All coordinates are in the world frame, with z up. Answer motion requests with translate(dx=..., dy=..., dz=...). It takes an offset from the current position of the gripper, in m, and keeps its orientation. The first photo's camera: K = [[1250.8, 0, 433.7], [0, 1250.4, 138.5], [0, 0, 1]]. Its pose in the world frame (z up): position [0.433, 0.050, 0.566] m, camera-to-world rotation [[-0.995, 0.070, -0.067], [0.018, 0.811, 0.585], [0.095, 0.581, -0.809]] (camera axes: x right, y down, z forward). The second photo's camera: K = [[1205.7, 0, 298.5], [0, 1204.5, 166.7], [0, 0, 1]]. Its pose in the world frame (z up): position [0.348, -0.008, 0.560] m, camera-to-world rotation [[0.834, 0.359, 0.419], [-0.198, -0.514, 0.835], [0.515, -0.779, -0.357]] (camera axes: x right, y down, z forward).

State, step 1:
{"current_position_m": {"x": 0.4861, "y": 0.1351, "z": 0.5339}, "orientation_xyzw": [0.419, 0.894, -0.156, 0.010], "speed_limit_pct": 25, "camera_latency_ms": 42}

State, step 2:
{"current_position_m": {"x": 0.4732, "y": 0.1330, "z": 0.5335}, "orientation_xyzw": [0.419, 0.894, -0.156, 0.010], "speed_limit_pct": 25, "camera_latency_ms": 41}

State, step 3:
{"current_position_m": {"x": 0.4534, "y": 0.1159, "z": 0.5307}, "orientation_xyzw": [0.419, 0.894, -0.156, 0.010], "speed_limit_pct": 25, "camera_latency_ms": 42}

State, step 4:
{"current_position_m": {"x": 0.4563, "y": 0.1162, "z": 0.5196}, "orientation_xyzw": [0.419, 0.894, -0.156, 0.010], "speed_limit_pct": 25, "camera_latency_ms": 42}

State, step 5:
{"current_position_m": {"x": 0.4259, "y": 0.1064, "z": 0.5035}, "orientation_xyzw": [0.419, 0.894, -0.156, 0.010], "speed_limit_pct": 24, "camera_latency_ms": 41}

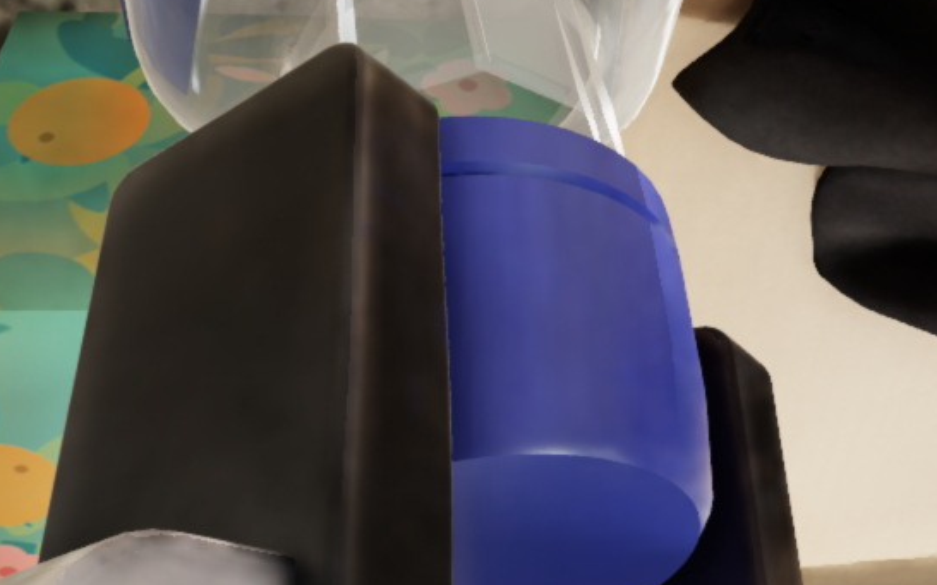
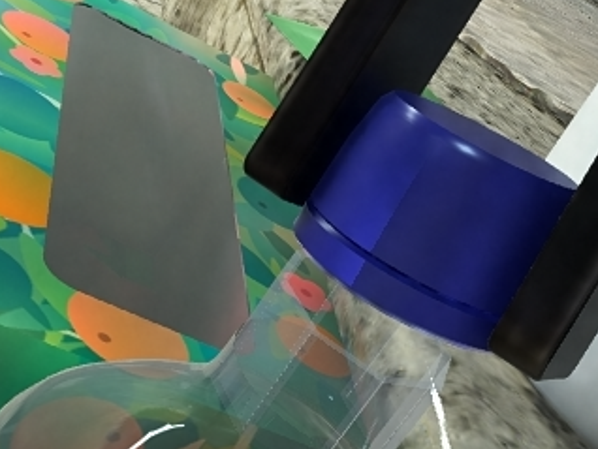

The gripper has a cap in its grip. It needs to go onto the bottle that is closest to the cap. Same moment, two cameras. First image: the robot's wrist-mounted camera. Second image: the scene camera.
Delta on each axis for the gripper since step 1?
{"x": -0.0602, "y": -0.0287, "z": -0.0304}
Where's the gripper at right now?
{"x": 0.4259, "y": 0.1064, "z": 0.5035}
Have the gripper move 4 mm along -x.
translate(dx=-0.0040, dy=0.0000, dz=0.0000)
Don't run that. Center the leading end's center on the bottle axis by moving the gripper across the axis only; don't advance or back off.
translate(dx=-0.0022, dy=-0.0007, dz=0.0000)
